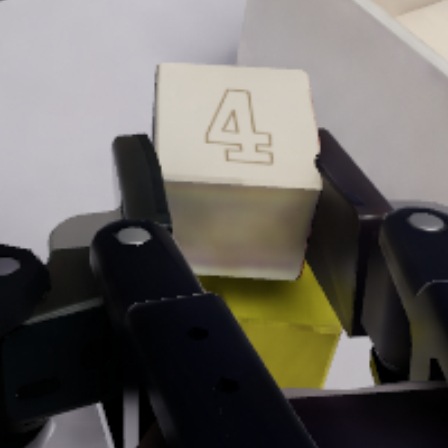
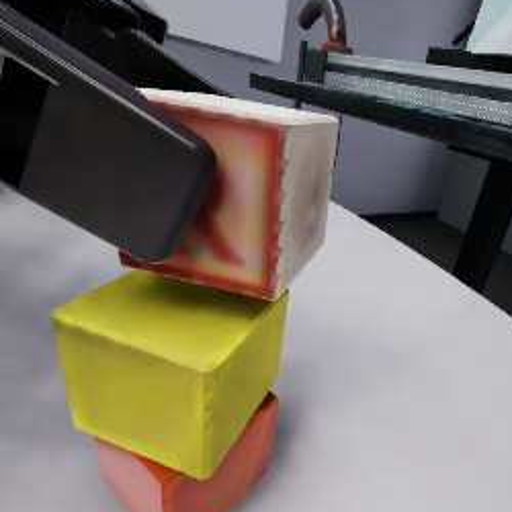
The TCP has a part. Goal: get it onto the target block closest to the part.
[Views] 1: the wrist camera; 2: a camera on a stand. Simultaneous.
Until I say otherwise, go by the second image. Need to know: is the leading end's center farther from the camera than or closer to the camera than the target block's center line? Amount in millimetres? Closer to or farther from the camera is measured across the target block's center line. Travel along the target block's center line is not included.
6 mm farther

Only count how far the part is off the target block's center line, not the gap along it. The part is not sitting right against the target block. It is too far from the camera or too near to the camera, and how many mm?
Too far from the camera, by 6 mm.

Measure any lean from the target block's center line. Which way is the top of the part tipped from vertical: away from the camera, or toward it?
away

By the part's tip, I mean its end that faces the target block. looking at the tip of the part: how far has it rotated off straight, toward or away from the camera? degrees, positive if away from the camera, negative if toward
-2°

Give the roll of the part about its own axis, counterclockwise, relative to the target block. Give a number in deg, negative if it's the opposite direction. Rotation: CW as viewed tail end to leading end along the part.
+4

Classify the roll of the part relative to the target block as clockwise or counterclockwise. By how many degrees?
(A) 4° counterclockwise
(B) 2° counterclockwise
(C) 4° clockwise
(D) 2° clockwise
A

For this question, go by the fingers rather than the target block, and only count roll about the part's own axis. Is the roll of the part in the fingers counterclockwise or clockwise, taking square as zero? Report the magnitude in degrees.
7° clockwise

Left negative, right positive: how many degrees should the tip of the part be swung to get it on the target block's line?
-2°

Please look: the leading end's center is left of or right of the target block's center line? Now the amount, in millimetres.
9 mm right

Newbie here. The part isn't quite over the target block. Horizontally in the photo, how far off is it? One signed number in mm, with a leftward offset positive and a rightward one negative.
-9 mm
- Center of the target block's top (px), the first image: (263, 258)
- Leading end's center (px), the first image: (220, 215)
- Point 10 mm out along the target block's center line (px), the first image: (270, 226)
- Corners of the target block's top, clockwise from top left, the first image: (192, 193), (333, 210), (344, 334), (184, 313)
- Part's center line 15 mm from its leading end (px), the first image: (228, 167)
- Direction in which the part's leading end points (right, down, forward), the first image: [-0.01, 0.76, 0.65]
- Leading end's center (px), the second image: (236, 254)
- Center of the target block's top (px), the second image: (188, 295)
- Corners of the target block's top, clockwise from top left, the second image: (41, 310), (174, 248), (293, 285), (210, 371)
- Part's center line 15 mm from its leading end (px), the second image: (237, 182)
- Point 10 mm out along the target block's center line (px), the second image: (187, 249)
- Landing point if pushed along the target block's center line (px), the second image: (235, 281)
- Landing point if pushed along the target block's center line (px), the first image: (217, 236)
